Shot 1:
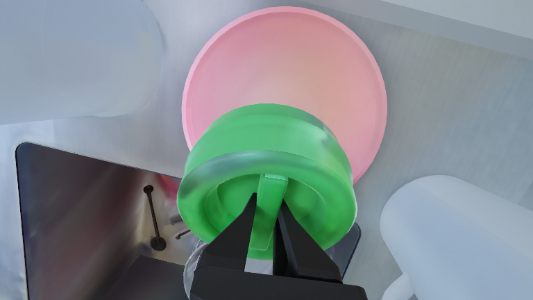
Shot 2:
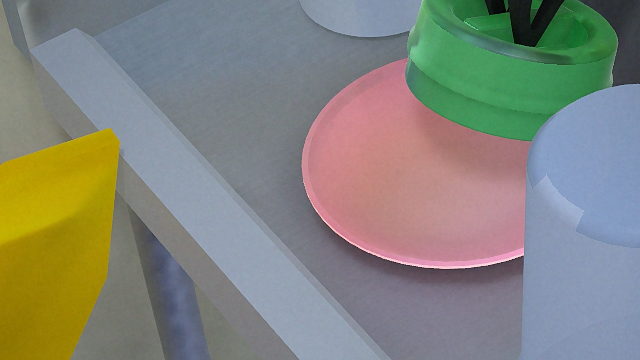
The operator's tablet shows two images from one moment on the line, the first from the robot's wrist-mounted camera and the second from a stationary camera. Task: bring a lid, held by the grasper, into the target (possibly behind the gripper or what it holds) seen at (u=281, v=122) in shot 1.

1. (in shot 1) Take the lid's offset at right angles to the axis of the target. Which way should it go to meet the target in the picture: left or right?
Right
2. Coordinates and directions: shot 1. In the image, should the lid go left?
No
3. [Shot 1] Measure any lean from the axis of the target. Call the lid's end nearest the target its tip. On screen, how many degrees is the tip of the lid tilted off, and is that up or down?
23°, up
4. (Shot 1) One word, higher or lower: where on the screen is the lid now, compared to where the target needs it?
lower
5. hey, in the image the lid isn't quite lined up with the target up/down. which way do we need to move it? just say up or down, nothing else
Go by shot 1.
up
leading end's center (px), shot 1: (268, 166)
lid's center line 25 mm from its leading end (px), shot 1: (267, 188)
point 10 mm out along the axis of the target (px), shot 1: (281, 123)
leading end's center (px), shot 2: (501, 94)
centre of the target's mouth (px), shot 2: (455, 152)
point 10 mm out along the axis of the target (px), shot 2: (454, 140)
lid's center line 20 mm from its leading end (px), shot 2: (508, 66)
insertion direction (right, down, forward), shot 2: [0.10, 0.71, 0.70]
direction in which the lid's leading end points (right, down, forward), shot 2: [-0.18, 0.87, 0.46]
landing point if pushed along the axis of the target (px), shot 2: (502, 129)
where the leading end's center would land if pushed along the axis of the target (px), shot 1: (270, 156)
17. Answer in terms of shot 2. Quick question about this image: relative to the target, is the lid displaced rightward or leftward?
It's displaced rightward.
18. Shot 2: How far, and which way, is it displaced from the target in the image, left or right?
31.2 mm right
